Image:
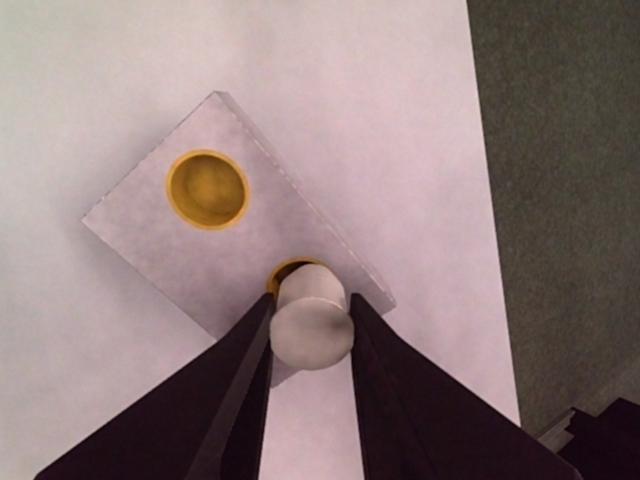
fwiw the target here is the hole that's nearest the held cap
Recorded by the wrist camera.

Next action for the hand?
Move the held cap 3.5 mm left. Then push it straight in.
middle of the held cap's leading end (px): x=311, y=293
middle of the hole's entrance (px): x=302, y=290
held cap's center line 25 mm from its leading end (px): x=311, y=334
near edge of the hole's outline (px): x=302, y=260
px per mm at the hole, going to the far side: 2.3
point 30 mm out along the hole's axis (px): x=300, y=340
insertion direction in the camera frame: [-0.03, -0.37, 0.93]
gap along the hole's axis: 2.3 mm
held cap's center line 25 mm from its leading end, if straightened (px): x=312, y=335
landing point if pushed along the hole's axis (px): x=311, y=290
